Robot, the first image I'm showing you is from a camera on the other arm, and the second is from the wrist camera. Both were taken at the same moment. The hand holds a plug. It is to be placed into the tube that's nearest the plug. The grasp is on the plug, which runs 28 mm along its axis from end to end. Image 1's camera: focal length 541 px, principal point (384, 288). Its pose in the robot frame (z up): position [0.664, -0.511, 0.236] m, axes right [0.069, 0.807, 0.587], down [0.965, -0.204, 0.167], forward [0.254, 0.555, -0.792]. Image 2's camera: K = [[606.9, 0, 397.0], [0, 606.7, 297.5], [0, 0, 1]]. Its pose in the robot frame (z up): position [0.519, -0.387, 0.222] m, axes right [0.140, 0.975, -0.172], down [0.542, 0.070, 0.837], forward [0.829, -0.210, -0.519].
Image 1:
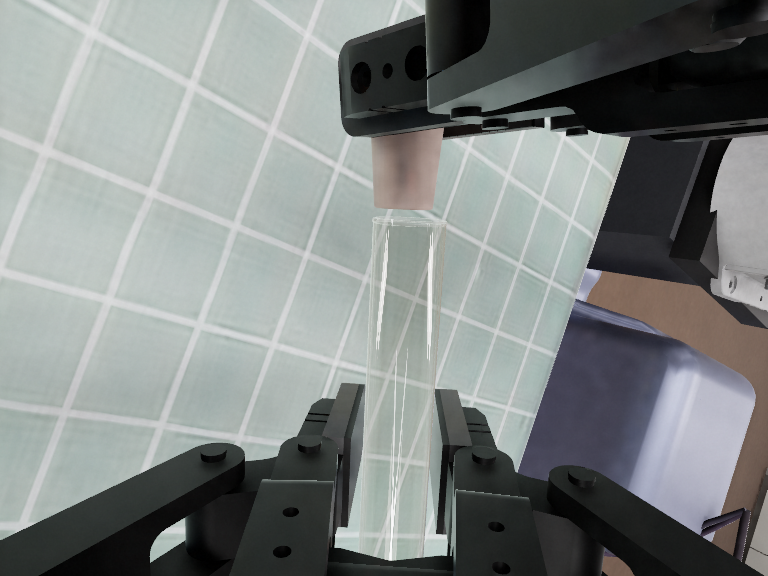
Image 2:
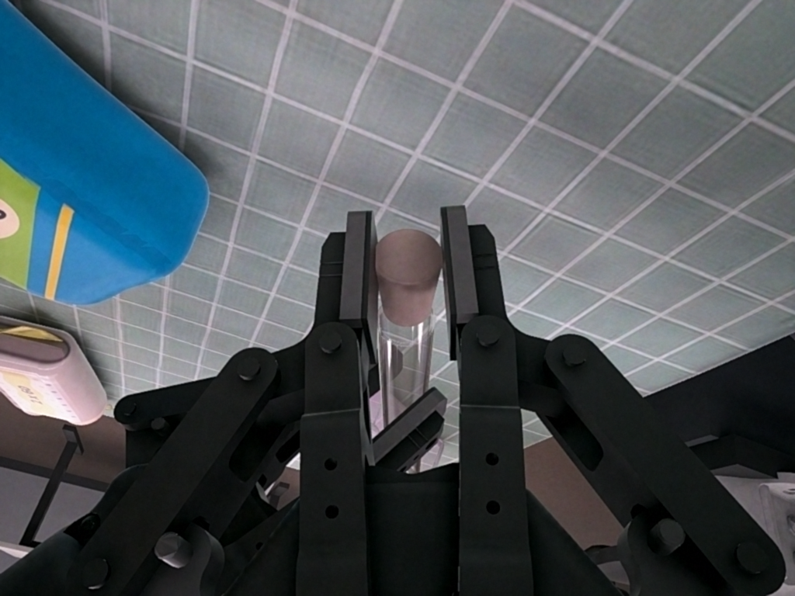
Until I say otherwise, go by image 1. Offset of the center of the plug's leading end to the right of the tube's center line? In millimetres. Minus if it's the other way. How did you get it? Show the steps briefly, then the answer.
Leading end at (403, 209), tube at (409, 219)
Gap along the axis ≈ 2.5 mm
Pushed straight in, it lands at (402, 218)
Its miss has a component of 7.1 px to the left
Scale that way ≈ 3.84 px/mm
Offset = 7.1 / 3.84 = 1.8 mm
So: -1.8
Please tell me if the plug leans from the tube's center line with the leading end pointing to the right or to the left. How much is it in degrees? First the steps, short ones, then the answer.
Leading end at (403, 209)
10 mm back along its center line: (405, 170)
If it were straight, that would be at (405, 170)
The difference has a component of 0.3 px to the left
At about 3.87 px/mm, that's 0.3 / 3.87 = 0.1 mm
Its tail end leans asin(0.1 / 10) = 1° that way, so its leading end points to the right
So: Right, 1°
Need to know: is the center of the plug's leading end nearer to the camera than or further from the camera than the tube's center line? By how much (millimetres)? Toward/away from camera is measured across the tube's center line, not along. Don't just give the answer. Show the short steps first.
Image 1: leading end at (403, 209), tube at (409, 219)
Image 2: leading end at (406, 306), tube at (405, 318)
Let g be the gap along the axis, d the offset away from image 1's camera, and s the offset to the right in image 1
s ≈ -1.8 mm
In image 1 it looks 2.6 mm out along the axis: 1.0 g + 0.05 d = 2.6
In image 2 it looks 0.3 mm across the axis (right is positive): 0.73 d + 0.68 s = 0.3
Solving: g = 2.5 mm, d = 2.1 mm
So: Further, 2.1 mm
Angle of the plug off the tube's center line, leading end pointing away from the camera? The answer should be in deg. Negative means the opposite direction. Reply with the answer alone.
-1
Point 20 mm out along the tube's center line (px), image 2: (406, 284)
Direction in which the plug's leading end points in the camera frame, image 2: [0.00, 0.53, 0.85]
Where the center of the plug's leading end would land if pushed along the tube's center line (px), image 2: (406, 310)
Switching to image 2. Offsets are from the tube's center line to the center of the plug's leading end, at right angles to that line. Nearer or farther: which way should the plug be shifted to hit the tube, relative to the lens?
Nearer
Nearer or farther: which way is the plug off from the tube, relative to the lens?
Farther
